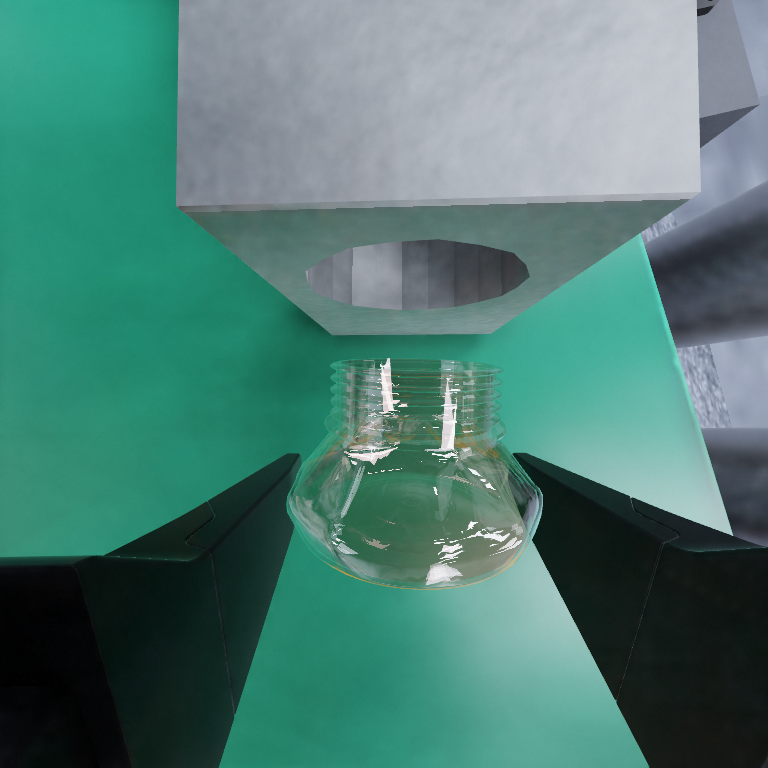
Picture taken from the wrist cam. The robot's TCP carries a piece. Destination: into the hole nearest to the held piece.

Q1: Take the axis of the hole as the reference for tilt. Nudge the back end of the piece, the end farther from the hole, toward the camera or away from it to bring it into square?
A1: Toward the camera
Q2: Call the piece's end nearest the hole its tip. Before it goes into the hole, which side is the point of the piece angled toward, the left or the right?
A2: It's angled toward the right.
